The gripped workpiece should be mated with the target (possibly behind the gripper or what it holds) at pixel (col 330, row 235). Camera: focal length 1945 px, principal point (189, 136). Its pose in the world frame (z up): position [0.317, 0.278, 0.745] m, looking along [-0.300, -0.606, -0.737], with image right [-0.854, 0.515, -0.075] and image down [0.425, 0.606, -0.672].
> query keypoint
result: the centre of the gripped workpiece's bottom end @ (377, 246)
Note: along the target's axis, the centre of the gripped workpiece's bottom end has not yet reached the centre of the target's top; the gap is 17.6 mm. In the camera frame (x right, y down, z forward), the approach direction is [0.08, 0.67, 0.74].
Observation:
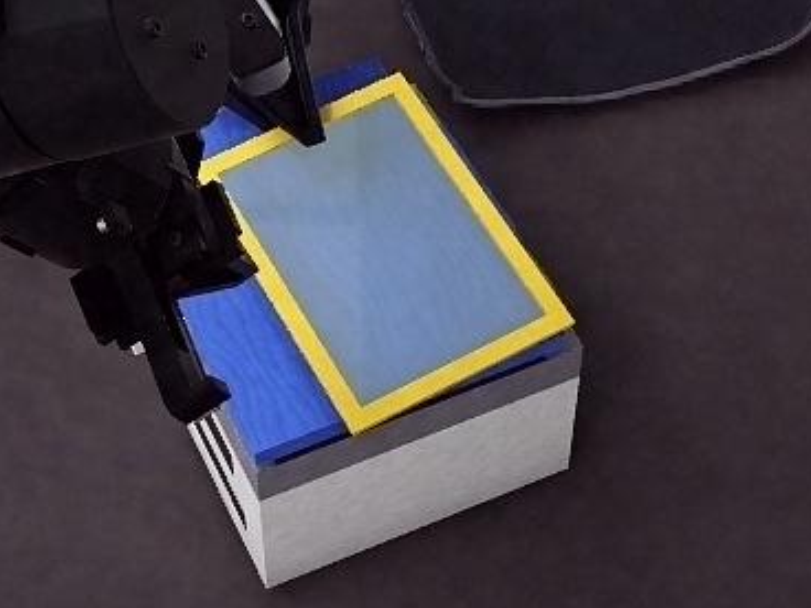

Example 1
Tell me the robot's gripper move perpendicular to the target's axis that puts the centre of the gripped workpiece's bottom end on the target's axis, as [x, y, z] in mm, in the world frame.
[5.4, -28.6, 0.0]
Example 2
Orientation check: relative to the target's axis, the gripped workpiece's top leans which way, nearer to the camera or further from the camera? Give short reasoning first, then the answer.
If it were straight, the gripped workpiece would be seen about 39° from end-on
It's seen about 29° from end-on
Its top leans 39 - 29 = 10° nearer to the camera, so its lower end points further from the camera
Answer: Nearer
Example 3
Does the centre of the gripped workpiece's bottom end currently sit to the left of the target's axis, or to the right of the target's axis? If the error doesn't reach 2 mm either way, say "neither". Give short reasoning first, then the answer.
Lower end at (377, 246), target at (330, 235)
Gap along the axis ≈ 17.6 mm
Pushed straight on, it lands at (377, 271)
Its miss has a component of 46.8 px to the right
Scale that way ≈ 2.31 px/mm
Offset = 46.8 / 2.31 = 20.3 mm
Answer: Right
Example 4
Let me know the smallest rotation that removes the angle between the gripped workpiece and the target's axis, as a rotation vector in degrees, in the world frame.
[11, -3, 0]
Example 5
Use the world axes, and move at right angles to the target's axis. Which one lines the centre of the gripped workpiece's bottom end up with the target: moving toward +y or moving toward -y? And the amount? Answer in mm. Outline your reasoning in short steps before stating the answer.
Move to the right ≈ -20.2 mm, along [-0.83, 0.55, 0.00]
Move further from the camera ≈ 20.9 mm, along [-0.55, -0.83, 0.00]
y: -20.2 × 0.55 + 20.9 × -0.83 = -28.5 mm
Answer: -y, 28.5 mm
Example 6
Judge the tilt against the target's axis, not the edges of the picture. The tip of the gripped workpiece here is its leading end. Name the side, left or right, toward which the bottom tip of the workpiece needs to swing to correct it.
right
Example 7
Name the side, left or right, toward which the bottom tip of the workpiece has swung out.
left
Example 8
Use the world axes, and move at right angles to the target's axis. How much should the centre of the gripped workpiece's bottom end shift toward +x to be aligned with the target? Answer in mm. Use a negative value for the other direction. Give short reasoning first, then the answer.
Move to the right ≈ -20.2 mm, along [-0.83, 0.55, 0.00]
Move further from the camera ≈ 20.9 mm, along [-0.55, -0.83, 0.00]
x: -20.2 × -0.83 + 20.9 × -0.55 = 5.3 mm
Answer: 5.3
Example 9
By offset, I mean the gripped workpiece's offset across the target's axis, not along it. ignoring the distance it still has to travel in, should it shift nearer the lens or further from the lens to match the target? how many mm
further from the lens, 20.9 mm
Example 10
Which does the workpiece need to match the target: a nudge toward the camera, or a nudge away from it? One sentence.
It needs a nudge away from the camera.
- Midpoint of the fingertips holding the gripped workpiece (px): (310, 150)
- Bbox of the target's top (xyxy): [99, 49, 585, 455]
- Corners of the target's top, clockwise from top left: (99, 151), (394, 49), (585, 327), (254, 455)
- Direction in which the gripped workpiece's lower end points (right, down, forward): [0.01, 0.53, 0.85]
